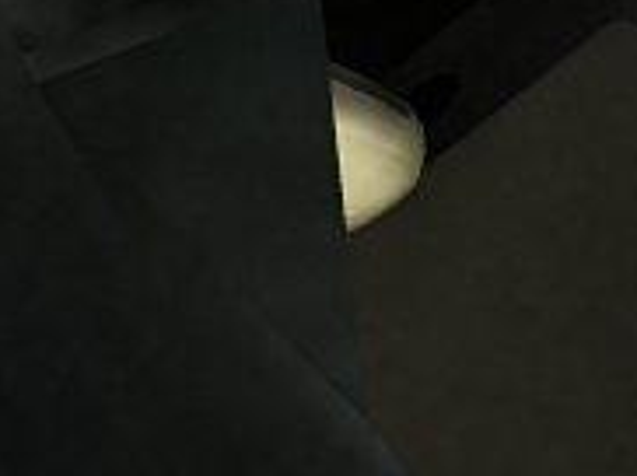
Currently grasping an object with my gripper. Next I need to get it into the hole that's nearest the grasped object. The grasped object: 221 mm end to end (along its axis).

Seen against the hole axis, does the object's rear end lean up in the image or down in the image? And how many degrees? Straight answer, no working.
3 degrees down
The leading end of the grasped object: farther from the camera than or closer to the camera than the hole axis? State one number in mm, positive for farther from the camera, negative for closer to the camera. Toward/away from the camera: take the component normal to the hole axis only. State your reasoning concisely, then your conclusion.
Leading end at (391, 198), hole at (375, 144)
Gap along the axis ≈ 2.8 mm
Pushed straight in, it lands at (414, 210)
Its miss has a component of 66.3 px closer to the camera
Scale that way ≈ 6.38 px/mm
Offset = 66.3 / 6.38 = 10.4 mm
So: -10.4
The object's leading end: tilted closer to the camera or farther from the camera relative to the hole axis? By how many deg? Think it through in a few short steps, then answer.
Leading end at (391, 198)
10 mm back along its center line: (310, 161)
If it were straight, that would be at (307, 152)
The difference has a component of 6.2 px closer to the camera
At about 6.31 px/mm, that's 6.2 / 6.31 = 1.0 mm
Its rear end leans asin(1.0 / 10) = 6° that way, so its leading end points farther from the camera
So: 6 degrees farther
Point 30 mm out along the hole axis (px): (126, 5)
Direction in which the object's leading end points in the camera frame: [0.81, 0.37, 0.46]
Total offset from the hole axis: 11.0 mm
